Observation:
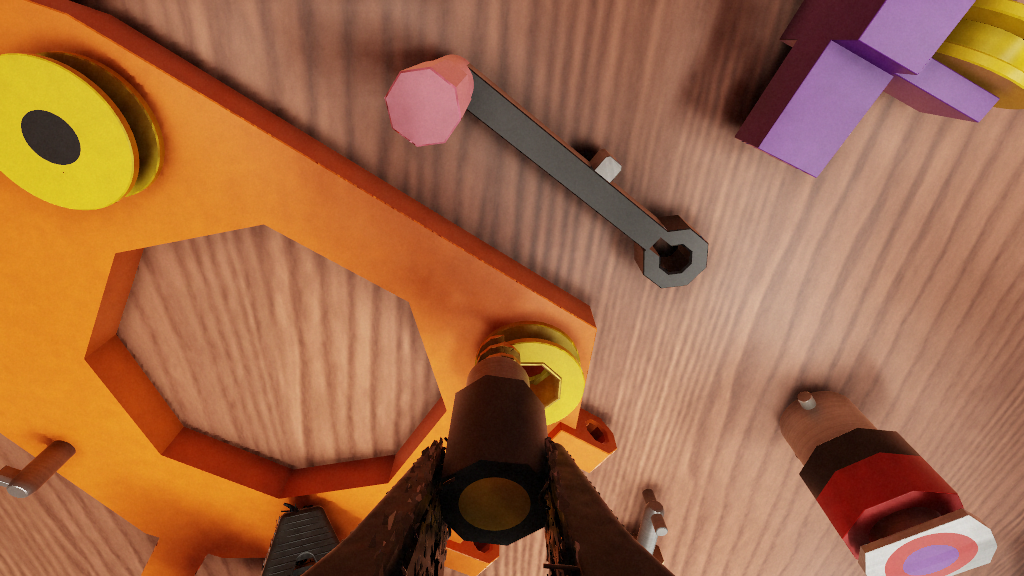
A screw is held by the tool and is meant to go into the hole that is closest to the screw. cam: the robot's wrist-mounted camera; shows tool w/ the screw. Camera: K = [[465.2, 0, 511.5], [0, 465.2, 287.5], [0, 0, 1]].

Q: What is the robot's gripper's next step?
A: Tilt the screw's tail end 5.9° away from the camera, pivoting on its leading end. Shift the screw 8.4 mm right and 14.8 mm away from the camera. Then push it straight in.
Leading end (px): (498, 351)
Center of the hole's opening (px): (528, 388)
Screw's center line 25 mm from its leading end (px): (497, 406)
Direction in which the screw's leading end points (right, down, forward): [-0.01, -0.39, 0.92]

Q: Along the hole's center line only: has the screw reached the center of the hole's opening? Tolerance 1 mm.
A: Yes
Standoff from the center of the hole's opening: 0.7 mm
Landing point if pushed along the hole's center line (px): (499, 350)
